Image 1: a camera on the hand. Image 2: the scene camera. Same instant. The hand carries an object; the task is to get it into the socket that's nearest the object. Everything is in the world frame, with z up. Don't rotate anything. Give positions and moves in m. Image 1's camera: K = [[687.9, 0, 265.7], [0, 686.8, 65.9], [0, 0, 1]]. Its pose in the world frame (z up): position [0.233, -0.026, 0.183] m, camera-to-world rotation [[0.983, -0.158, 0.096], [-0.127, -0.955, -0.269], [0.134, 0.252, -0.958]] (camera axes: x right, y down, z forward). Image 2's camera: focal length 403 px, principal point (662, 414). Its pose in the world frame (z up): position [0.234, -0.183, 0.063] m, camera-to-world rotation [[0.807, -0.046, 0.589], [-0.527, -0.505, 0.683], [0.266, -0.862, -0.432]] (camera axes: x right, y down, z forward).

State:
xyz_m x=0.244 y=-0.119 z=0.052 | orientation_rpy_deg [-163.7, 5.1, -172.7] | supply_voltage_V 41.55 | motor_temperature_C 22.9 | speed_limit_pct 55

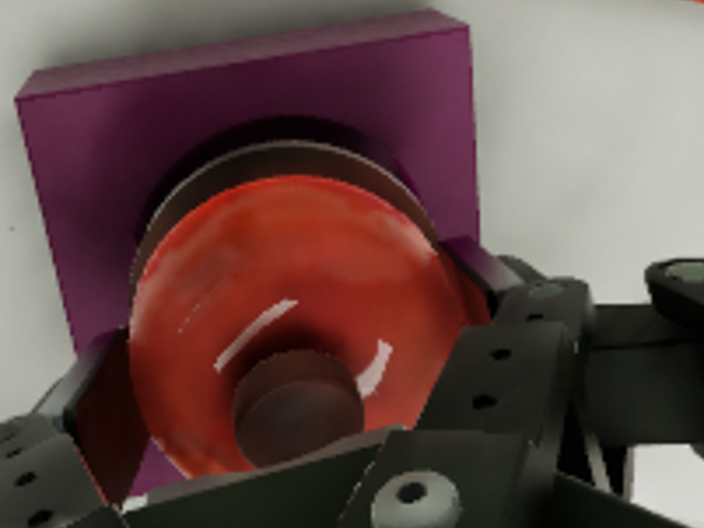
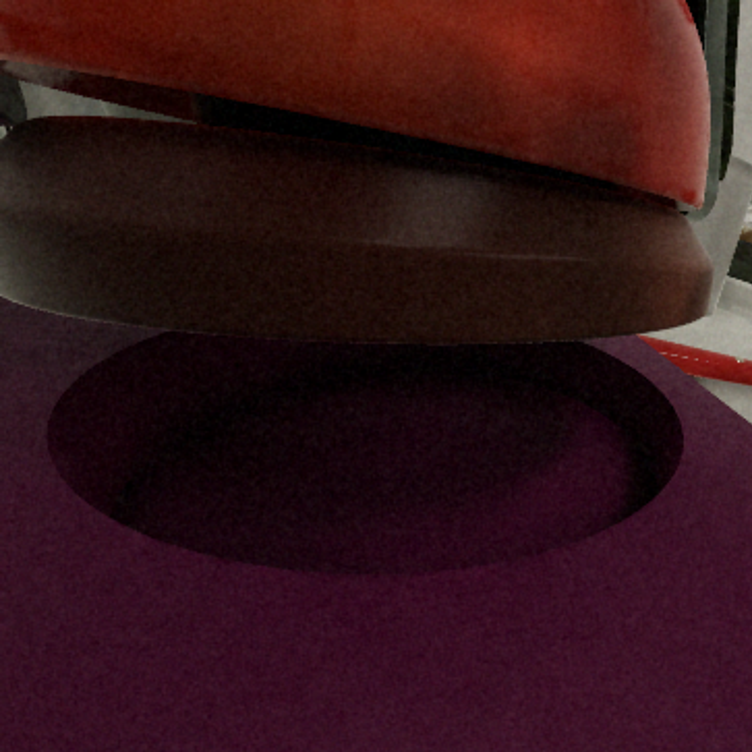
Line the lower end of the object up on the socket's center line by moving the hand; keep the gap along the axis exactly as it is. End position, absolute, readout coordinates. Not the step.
x=0.245 y=-0.119 z=0.052
